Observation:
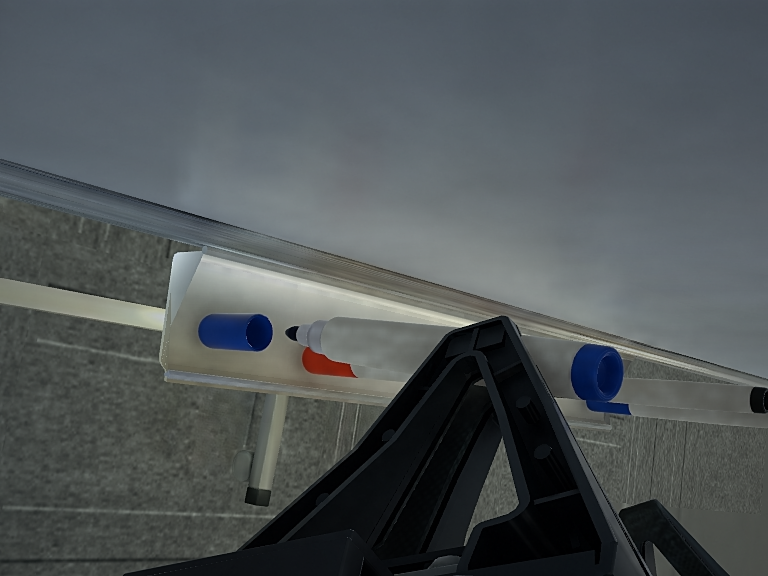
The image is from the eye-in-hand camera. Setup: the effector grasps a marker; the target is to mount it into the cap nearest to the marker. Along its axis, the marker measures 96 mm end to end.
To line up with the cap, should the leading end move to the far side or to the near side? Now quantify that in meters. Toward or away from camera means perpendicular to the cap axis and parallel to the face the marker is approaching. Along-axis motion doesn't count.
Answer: Far side, 0.0098 m
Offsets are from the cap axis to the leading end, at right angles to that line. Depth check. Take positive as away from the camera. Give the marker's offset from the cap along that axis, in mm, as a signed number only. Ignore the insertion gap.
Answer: -9.8
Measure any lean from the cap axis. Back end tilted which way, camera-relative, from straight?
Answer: Toward the camera.
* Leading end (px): (287, 332)
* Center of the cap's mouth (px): (259, 332)
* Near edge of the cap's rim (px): (246, 331)
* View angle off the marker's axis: 37°
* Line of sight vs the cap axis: 40°
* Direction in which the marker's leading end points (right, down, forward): [-0.68, -0.04, 0.74]
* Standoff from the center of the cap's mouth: 0.0227 m
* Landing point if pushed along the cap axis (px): (231, 328)
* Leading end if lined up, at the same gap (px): (314, 336)
